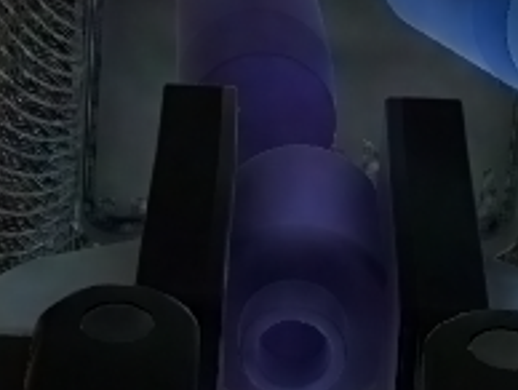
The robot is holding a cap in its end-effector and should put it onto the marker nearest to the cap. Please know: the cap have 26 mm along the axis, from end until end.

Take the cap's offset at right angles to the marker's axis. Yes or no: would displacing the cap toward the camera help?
Yes

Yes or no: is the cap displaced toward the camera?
No

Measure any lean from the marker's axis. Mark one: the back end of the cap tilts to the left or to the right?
left

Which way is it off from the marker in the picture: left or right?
Right
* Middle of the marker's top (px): (260, 125)
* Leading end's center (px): (299, 220)
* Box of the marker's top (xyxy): [183, 52, 337, 197]
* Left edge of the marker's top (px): (184, 140)
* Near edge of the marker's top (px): (246, 53)
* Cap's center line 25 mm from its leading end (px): (295, 348)
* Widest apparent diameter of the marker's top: 154 px
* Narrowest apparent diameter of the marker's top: 143 px
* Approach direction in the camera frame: [-0.08, -0.35, 0.93]
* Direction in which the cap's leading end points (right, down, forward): [0.02, -0.36, 0.93]
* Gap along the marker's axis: 20.4 mm
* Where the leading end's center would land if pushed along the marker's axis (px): (282, 139)
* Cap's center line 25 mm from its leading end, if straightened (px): (325, 343)
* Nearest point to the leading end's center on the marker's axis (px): (275, 205)
